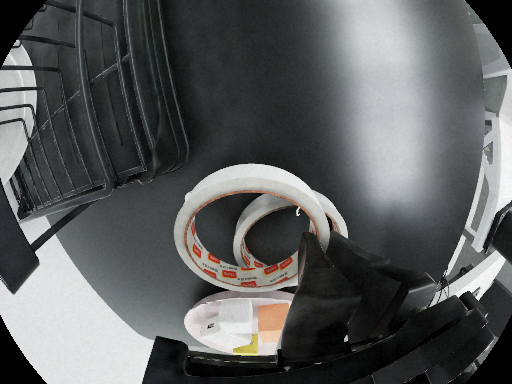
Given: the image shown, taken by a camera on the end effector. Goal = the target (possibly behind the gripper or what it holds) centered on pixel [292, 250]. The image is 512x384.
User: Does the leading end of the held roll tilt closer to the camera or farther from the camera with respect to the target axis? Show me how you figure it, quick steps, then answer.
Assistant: Leading end at (252, 230)
20 mm back along its center line: (251, 253)
If it were straight, that would be at (250, 251)
The difference has a component of 1.9 px farther from the camera
At about 1.31 px/mm, that's 1.9 / 1.31 = 1.5 mm
Its back end leans asin(1.5 / 20) = 4° that way, so its leading end points closer to the camera
Final answer: Closer
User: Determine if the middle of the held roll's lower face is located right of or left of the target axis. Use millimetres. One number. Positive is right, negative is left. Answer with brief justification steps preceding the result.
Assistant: Leading end at (252, 230), target at (292, 250)
Gap along the axis ≈ 9.2 mm
Pushed straight on, it lands at (252, 223)
Its miss has a component of 37.0 px left
Scale that way ≈ 1.38 px/mm
Offset = 37.0 / 1.38 = 26.8 mm
Final answer: -26.8
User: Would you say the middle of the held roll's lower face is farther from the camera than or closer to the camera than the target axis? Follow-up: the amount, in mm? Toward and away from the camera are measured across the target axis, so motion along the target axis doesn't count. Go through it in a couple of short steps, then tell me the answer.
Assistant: Leading end at (252, 230), target at (292, 250)
Gap along the axis ≈ 9.2 mm
Pushed straight on, it lands at (252, 223)
Its miss has a component of 31.6 px closer to the camera
Scale that way ≈ 1.08 px/mm
Offset = 31.6 / 1.08 = 29.3 mm
Final answer: Closer, 29.3 mm
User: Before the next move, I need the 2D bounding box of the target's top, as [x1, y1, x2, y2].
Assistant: [232, 197, 346, 286]
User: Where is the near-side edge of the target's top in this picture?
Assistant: (290, 197)
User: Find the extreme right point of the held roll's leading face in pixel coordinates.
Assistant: (321, 222)
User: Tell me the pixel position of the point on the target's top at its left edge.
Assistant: (233, 256)
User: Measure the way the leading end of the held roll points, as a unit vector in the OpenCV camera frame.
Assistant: [-0.01, -0.47, 0.88]
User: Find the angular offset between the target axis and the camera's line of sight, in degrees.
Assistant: 42°
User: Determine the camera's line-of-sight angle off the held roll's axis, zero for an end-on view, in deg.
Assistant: 40°
